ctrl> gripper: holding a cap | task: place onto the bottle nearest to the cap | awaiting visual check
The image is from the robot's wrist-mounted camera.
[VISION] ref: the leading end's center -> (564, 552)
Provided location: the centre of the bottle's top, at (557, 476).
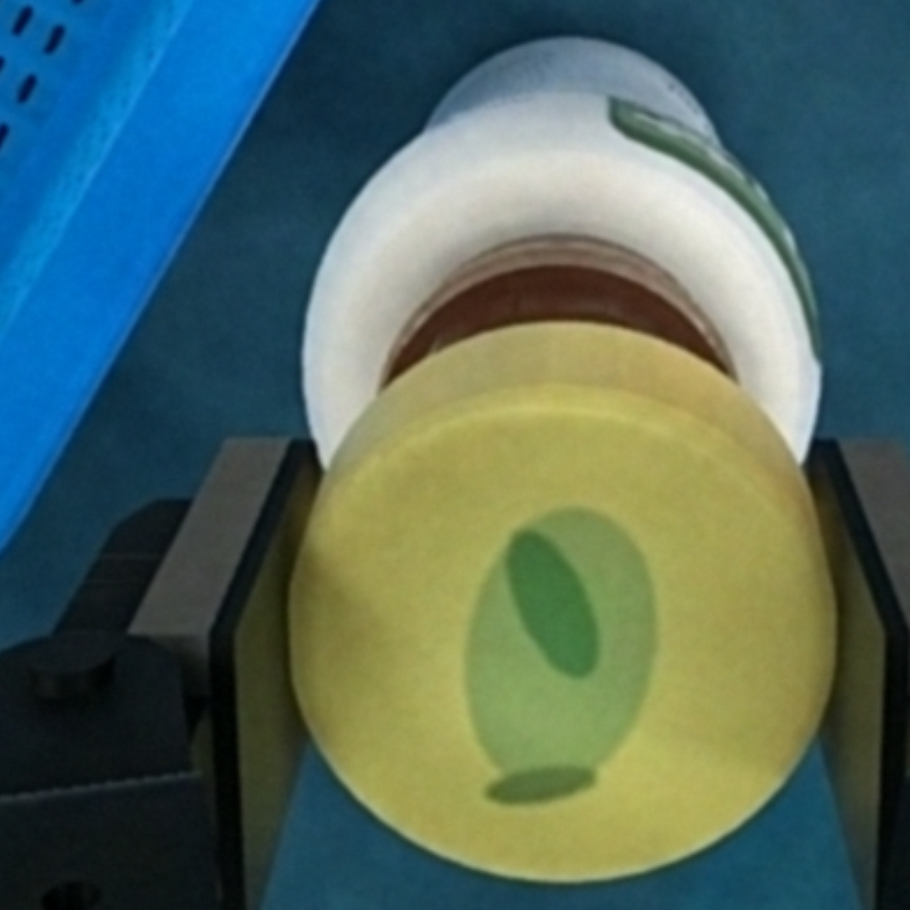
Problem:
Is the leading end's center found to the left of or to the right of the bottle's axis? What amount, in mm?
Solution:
right, 1.1 mm

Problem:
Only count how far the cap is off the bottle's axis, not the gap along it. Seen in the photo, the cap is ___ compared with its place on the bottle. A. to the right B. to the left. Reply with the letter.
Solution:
A

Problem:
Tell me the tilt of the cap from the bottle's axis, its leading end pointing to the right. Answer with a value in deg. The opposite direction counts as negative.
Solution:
+1

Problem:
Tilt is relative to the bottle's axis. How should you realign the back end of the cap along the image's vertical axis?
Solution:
Tilt it up

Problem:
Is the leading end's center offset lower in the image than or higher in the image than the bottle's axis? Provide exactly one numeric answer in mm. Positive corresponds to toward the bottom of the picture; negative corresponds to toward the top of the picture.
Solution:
-4.5

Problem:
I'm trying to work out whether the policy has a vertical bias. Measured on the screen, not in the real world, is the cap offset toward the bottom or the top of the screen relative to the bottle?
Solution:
Top
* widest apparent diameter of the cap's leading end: 504 px
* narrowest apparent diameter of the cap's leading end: 455 px
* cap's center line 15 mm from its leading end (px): (560, 650)
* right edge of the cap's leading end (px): (817, 554)
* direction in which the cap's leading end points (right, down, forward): [0.02, -0.28, 0.96]
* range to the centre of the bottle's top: 19.6 cm
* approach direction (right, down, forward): [0.01, -0.12, 0.99]
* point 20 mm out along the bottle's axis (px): (554, 537)
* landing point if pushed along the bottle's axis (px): (567, 431)
